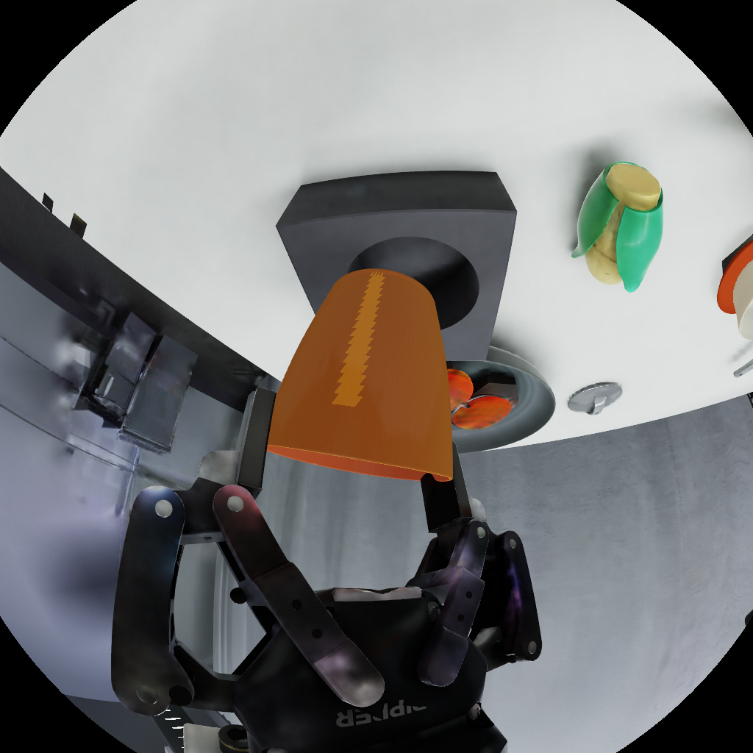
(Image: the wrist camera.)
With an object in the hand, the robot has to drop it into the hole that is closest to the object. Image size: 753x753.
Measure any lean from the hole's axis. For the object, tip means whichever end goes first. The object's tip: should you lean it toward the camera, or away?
away
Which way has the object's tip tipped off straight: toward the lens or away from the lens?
Toward the lens, by 8°.
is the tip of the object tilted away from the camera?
no
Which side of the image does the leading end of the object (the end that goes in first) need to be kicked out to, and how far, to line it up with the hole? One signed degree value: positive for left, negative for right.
4°
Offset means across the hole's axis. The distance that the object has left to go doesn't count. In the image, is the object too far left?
Yes
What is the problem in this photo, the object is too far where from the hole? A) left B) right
A
